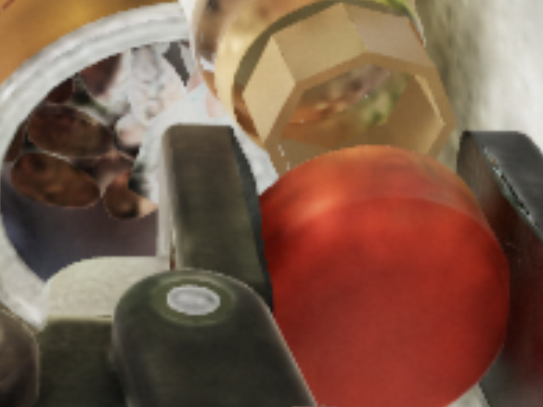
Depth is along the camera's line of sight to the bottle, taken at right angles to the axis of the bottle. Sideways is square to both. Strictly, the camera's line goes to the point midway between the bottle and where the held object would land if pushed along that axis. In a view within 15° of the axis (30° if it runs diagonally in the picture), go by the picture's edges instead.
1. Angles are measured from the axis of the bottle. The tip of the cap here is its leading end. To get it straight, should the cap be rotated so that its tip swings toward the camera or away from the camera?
Toward the camera

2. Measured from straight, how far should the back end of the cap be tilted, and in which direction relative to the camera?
16°, away from the camera

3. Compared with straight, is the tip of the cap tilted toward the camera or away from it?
The tip is tilted 16° away from the camera.

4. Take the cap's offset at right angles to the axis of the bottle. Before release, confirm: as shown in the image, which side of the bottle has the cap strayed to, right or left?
Left

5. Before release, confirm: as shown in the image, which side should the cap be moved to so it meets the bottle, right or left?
Right
